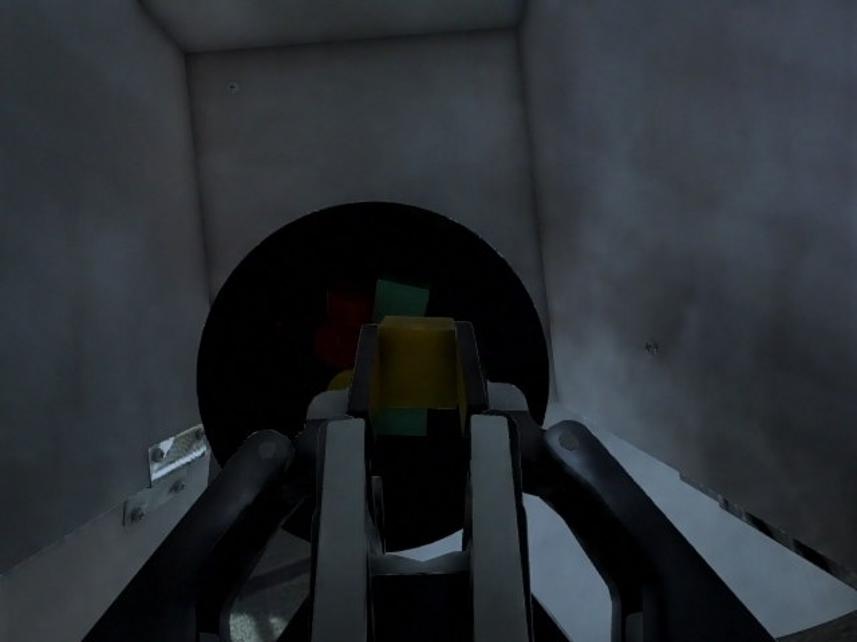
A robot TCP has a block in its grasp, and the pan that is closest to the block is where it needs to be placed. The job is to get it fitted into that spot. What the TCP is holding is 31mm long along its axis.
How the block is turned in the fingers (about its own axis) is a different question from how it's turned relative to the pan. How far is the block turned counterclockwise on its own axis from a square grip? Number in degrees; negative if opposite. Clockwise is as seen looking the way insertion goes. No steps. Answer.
-4

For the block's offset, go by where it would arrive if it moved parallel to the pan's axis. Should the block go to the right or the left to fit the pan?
It should go to the left.

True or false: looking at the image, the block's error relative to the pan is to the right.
True

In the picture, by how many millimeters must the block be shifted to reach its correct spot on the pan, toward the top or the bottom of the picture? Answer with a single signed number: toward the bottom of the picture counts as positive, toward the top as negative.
+14 mm

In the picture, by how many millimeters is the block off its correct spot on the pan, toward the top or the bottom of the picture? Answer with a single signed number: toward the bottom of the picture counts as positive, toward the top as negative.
-14 mm

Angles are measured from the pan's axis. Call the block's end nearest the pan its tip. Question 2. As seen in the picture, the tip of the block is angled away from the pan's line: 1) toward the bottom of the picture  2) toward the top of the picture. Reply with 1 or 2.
2

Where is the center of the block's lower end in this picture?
(417, 349)

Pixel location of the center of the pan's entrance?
(375, 376)

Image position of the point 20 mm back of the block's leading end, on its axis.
(417, 361)

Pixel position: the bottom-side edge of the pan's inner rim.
(374, 549)

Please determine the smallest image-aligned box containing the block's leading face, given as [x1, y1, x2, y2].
[383, 315, 453, 383]

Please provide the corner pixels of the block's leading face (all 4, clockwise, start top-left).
(384, 315), (453, 317), (449, 383), (383, 381)

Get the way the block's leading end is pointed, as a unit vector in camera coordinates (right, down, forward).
[-0.03, -0.15, 0.99]

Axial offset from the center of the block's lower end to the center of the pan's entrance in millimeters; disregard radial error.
Hard to tell when looking along the axis: probably 2 to 20 mm. A side view would settle it.

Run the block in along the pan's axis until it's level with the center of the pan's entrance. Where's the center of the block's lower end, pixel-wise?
(418, 348)

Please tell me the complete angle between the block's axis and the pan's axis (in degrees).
9°
